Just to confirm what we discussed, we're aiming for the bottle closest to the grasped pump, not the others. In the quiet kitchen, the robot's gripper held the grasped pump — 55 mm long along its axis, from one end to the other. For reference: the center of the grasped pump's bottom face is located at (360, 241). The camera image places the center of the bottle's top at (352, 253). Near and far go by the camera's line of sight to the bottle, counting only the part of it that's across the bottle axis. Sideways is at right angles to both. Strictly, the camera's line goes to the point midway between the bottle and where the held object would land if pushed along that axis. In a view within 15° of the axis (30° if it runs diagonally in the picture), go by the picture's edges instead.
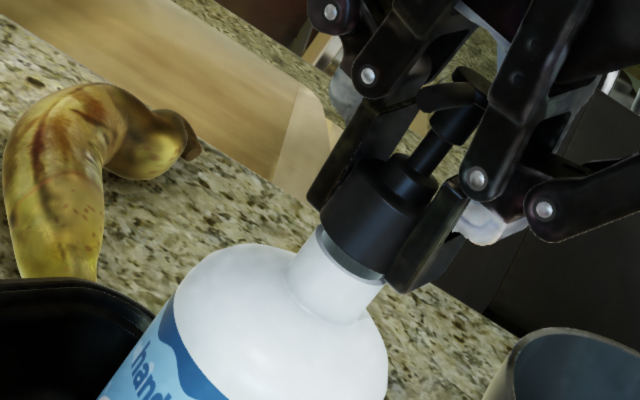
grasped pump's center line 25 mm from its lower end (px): (414, 172)
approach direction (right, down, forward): [-0.54, 0.72, 0.44]
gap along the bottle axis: 3 mm
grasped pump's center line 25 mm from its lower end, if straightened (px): (413, 174)
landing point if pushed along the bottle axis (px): (354, 249)
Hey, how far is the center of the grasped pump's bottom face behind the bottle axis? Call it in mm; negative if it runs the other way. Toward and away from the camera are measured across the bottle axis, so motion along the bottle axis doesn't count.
+3
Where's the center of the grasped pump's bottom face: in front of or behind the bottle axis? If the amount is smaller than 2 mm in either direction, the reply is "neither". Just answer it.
behind
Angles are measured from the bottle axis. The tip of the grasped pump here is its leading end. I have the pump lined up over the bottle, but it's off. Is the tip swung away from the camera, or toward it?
Toward the camera.
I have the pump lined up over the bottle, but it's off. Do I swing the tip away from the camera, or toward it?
Away from the camera.
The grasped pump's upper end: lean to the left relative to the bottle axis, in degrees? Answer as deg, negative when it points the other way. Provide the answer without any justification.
0
